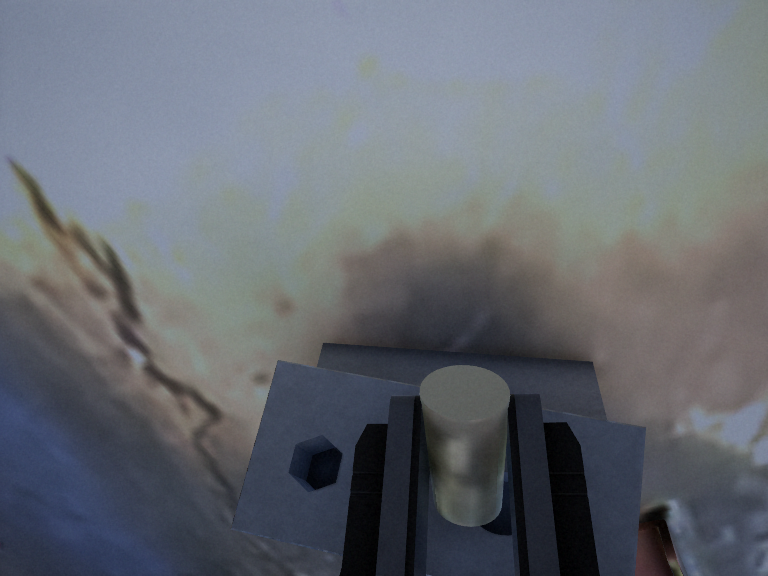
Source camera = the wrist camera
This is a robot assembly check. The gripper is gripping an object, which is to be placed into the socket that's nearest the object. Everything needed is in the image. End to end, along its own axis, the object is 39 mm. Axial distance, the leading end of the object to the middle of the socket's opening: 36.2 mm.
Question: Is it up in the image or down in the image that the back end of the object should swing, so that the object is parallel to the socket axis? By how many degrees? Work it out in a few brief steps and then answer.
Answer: Leading end at (467,501)
30 mm back along its center line: (465,420)
If it were straight, that would be at (466,489)
The difference has a component of 71.3 px up in the image
At about 5.05 px/mm, that's 71.3 / 5.05 = 14.1 mm
Its back end leans asin(14.1 / 30) = 28° that way, so its leading end points down in the image
=> 28° down

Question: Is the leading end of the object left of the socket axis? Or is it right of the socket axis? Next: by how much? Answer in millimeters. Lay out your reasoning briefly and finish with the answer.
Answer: Leading end at (467,501), socket at (503,503)
Gap along the axis ≈ 36.2 mm
Pushed straight in, it lands at (468,512)
Its miss has a component of 35.4 px left
Scale that way ≈ 3.52 px/mm
Offset = 35.4 / 3.52 = 10.1 mm
=> 10.1 mm left

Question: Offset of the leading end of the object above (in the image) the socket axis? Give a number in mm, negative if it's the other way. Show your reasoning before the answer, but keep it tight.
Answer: Leading end at (467,501), socket at (503,503)
Gap along the axis ≈ 36.2 mm
Pushed straight in, it lands at (468,512)
Its miss has a component of 8.8 px down in the image
Scale that way ≈ 3.67 px/mm
Offset = 8.8 / 3.67 = 2.4 mm
=> -2.4

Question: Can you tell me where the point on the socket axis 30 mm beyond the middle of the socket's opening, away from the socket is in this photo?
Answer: (508,493)

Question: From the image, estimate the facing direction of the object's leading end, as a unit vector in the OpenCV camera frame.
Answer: [0.09, 0.77, 0.63]

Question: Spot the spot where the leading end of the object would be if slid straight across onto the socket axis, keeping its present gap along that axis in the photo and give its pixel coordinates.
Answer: (509,490)

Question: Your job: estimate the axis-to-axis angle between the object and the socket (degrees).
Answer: 28
